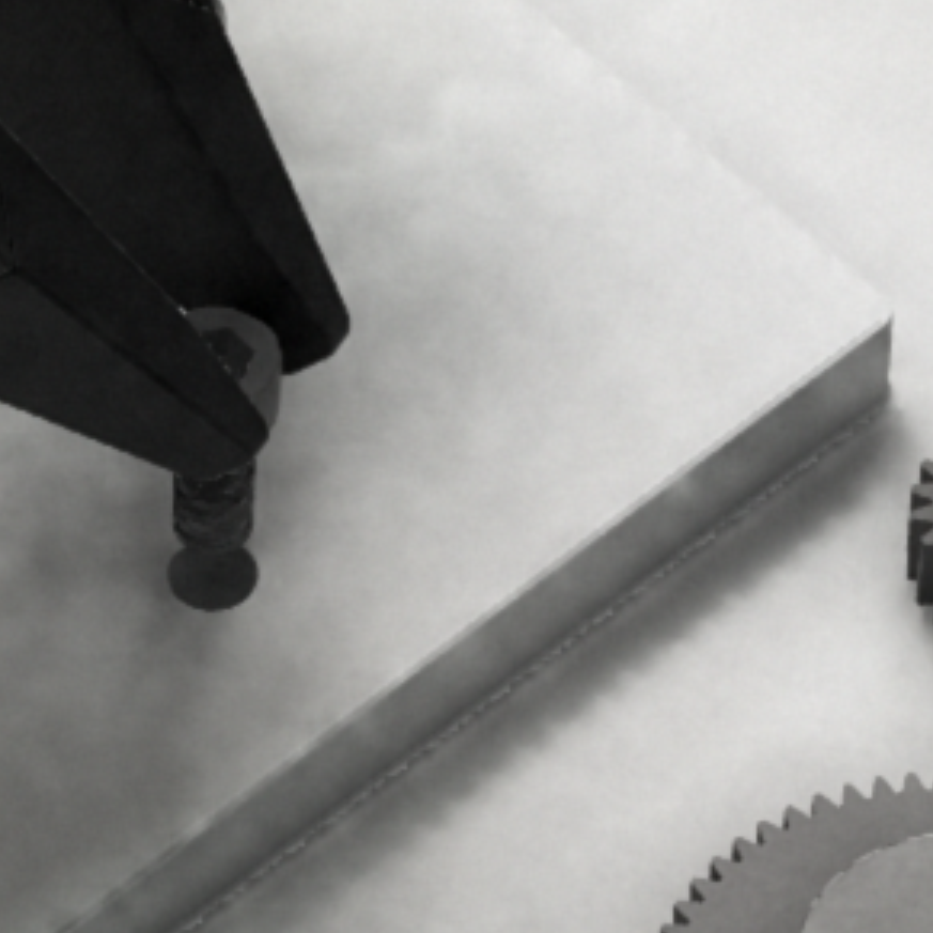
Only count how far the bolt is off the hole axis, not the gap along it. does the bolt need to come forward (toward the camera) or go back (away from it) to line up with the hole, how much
forward, 3.7 mm
